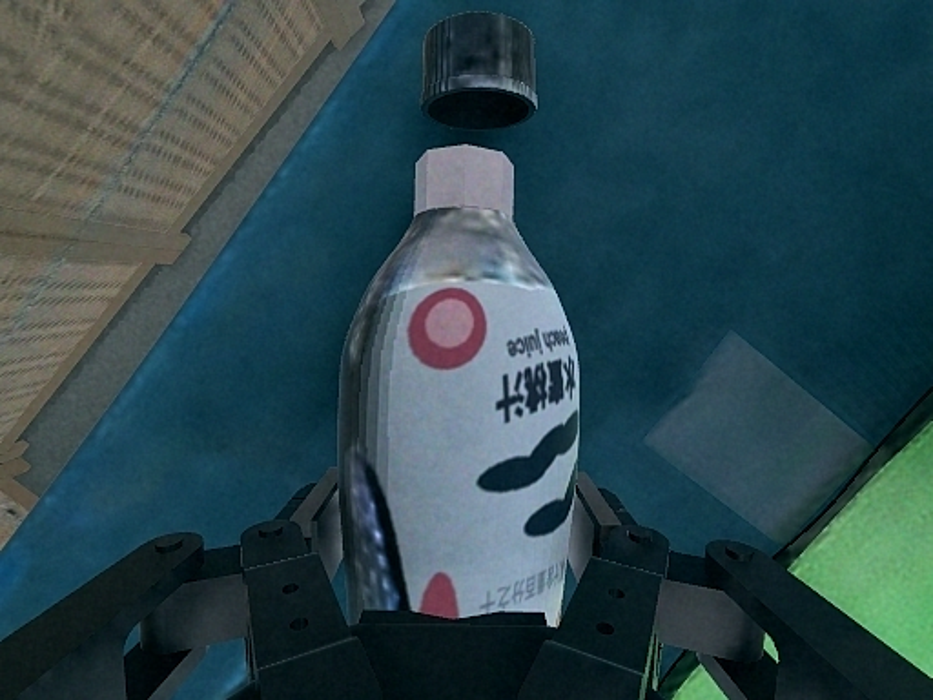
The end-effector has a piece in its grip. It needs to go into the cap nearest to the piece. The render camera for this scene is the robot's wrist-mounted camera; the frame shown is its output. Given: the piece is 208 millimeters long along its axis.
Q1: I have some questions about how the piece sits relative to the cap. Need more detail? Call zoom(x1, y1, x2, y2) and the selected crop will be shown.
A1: zoom(340, 0, 820, 480)
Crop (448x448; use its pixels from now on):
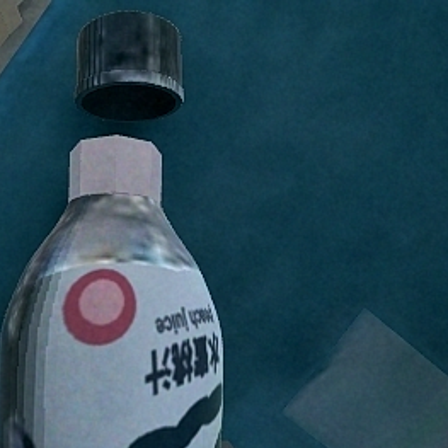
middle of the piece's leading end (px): (115, 153)
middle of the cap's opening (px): (128, 104)
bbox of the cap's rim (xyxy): [81, 84, 176, 120]
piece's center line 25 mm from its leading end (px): (114, 235)
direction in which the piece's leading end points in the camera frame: [0.02, -1.00, -0.03]
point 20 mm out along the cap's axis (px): (127, 171)
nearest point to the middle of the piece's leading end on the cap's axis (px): (128, 157)
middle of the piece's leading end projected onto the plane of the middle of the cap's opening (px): (116, 99)
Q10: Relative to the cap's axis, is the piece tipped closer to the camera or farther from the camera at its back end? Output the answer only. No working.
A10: closer
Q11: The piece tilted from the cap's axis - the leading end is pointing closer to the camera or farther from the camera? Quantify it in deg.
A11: 5° farther
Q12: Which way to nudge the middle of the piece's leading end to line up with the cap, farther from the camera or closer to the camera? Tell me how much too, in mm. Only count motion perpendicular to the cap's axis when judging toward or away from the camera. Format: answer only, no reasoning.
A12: 3.7 mm farther
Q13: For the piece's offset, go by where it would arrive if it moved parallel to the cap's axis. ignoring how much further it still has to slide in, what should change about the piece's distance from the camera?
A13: make it farther
